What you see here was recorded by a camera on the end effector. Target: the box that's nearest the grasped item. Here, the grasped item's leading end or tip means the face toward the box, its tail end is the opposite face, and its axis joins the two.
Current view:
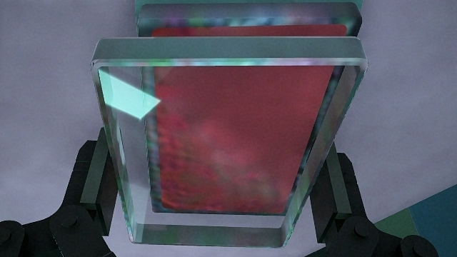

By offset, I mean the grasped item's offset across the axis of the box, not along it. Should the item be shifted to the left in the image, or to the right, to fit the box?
It should be shifted to the right.
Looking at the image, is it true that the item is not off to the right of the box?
Yes
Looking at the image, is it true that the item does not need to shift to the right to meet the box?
No
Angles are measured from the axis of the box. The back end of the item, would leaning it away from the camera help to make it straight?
No
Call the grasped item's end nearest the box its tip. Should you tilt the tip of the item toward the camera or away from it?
away
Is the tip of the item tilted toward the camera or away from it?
toward
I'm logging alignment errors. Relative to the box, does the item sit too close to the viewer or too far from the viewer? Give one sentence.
It sits too close to the viewer.
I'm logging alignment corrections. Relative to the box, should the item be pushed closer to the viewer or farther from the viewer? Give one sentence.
It should be pushed farther from the viewer.
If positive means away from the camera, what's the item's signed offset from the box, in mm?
-1.3 mm
